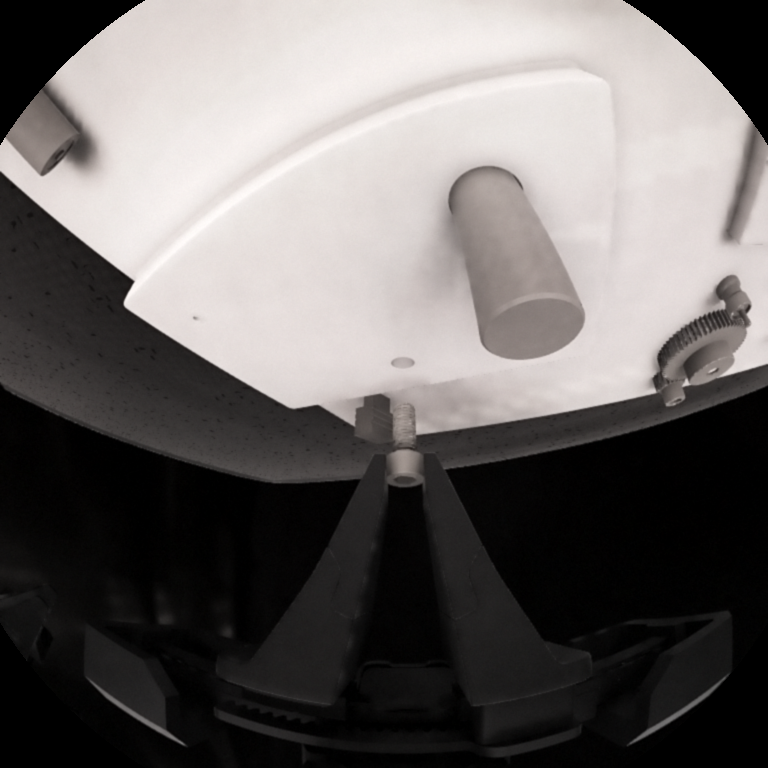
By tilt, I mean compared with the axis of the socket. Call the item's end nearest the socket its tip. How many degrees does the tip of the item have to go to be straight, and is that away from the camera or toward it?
13°, toward the camera
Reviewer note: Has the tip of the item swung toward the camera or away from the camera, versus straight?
The tip has swung 13° away from the camera.
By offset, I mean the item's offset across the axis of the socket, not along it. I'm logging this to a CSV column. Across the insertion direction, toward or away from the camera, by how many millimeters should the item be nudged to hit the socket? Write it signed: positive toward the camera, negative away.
2
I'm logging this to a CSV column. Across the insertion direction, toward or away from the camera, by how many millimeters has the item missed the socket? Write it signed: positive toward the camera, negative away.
-2
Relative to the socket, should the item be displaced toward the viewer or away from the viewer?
Toward the viewer
